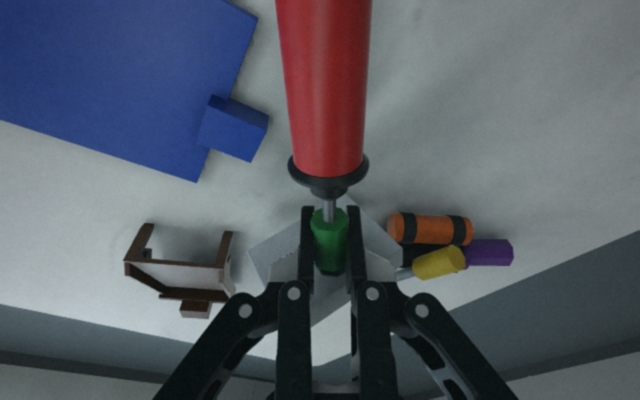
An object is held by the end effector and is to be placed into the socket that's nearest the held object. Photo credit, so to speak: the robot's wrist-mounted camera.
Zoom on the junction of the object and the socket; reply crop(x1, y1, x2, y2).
crop(240, 150, 430, 340)
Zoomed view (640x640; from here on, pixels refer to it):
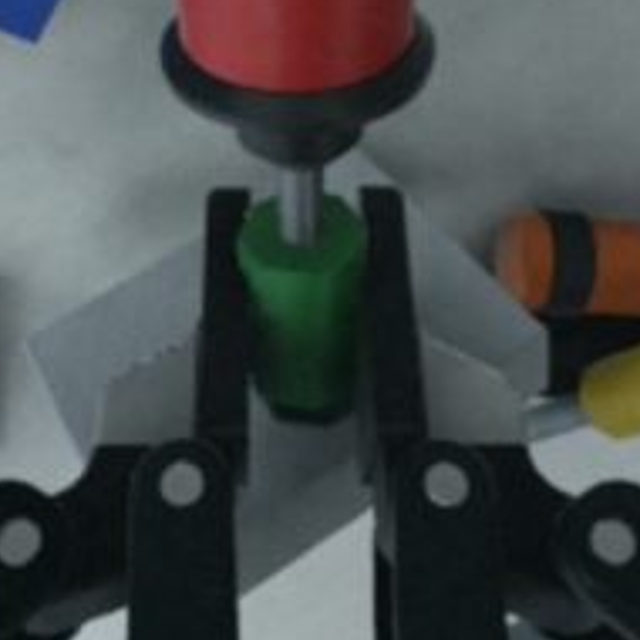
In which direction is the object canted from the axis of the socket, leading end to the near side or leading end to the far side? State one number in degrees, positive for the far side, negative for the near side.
-4
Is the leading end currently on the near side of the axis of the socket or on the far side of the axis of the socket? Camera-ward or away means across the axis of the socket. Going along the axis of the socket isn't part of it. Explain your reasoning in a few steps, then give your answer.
Leading end at [305, 364], socket at [316, 367]
Gap along the axis ≈ 16.4 mm
Pushed straight in, it lands at [323, 419]
Its miss has a component of 51.6 px to the near side
Scale that way ≈ 5.25 px/mm
Offset = 51.6 / 5.25 = 9.8 mm
Answer: Near side
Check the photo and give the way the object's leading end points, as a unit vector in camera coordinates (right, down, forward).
[0.04, 0.76, 0.64]
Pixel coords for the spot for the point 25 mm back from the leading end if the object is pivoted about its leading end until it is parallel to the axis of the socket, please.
[272, 261]
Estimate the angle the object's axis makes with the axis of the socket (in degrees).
11°
